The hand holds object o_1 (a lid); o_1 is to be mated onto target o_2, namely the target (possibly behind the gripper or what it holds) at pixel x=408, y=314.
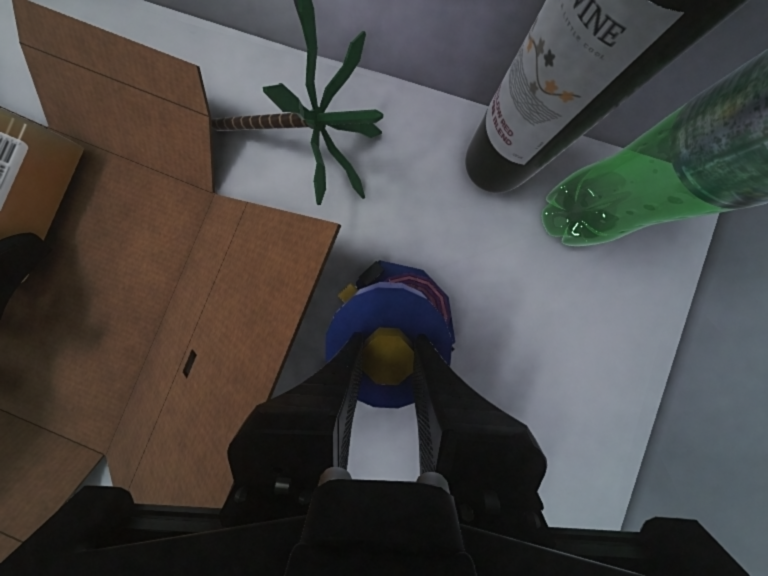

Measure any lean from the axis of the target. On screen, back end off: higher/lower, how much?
Lower, 9.1°
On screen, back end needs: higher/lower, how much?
Higher, 9.1°
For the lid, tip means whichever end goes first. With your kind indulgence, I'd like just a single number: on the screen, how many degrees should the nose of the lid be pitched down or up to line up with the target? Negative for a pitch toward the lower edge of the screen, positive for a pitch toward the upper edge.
-9.1°
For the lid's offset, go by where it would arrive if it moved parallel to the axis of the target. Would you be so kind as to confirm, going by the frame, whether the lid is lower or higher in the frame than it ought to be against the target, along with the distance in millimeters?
Lower, 11.6 mm
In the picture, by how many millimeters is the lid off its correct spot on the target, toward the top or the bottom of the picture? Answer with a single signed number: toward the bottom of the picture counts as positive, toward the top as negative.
+11.6 mm
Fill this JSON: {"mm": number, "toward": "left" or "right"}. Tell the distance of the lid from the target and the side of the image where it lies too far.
{"mm": 14.5, "toward": "left"}
